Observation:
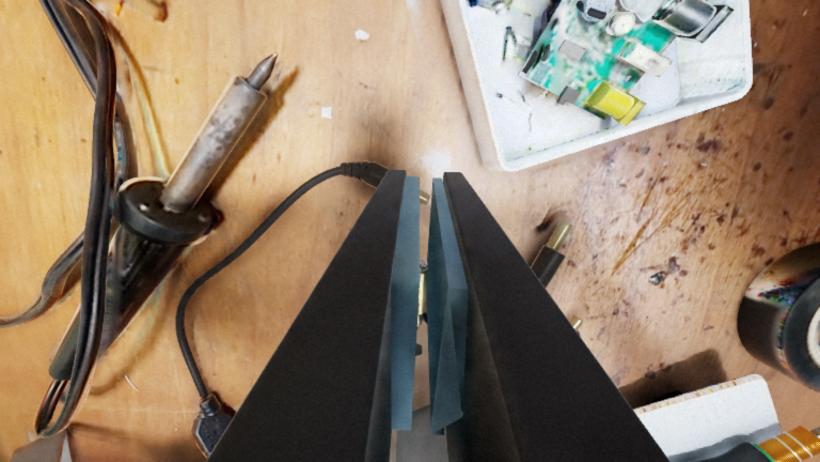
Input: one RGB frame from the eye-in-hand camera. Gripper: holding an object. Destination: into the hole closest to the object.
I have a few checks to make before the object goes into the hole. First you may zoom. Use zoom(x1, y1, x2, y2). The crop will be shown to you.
zoom(350, 210, 500, 360)
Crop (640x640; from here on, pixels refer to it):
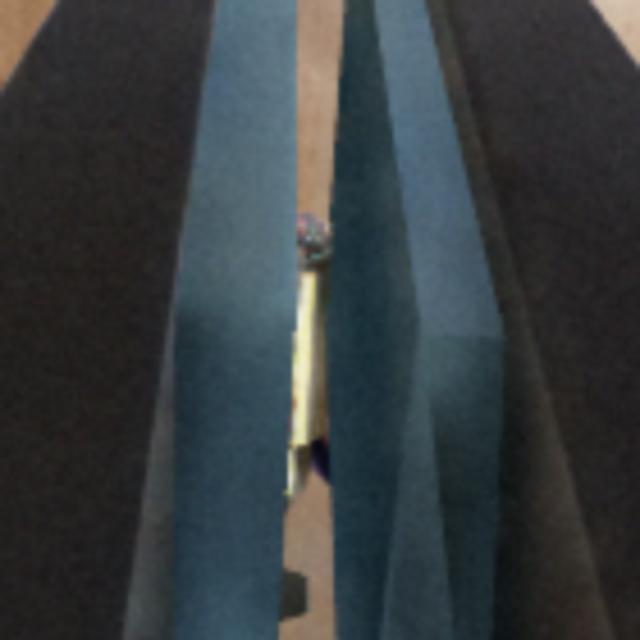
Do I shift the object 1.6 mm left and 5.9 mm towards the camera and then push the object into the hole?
No. Swing the object's back end 26° away from the camera, pivoting on its leading end. Then make that move, and slide it straight in.
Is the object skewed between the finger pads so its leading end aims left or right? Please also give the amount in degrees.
1° right
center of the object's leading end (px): (288, 503)
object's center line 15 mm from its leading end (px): (295, 375)
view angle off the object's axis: 32°
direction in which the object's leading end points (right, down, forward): [-0.01, 0.78, 0.63]
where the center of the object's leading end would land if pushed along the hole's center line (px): (286, 542)
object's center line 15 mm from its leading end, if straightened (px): (298, 313)
